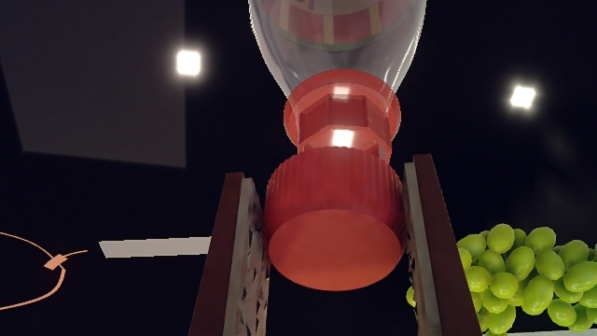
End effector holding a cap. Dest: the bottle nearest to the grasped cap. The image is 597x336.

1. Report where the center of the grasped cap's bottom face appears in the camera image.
(334,195)
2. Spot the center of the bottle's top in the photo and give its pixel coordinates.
(343,160)
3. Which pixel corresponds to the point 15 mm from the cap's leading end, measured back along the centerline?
(334,249)
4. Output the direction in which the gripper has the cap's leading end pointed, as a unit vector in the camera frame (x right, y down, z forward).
[0.04, -0.70, 0.71]
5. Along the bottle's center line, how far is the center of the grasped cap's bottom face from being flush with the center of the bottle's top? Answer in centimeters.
1.94 cm
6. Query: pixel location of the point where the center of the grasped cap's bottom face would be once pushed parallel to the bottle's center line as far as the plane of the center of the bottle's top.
(332,137)
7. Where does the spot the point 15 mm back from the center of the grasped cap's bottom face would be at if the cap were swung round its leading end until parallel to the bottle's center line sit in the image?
(335,248)
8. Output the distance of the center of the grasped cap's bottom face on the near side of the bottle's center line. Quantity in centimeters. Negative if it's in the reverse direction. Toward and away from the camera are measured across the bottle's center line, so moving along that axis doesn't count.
+0.78
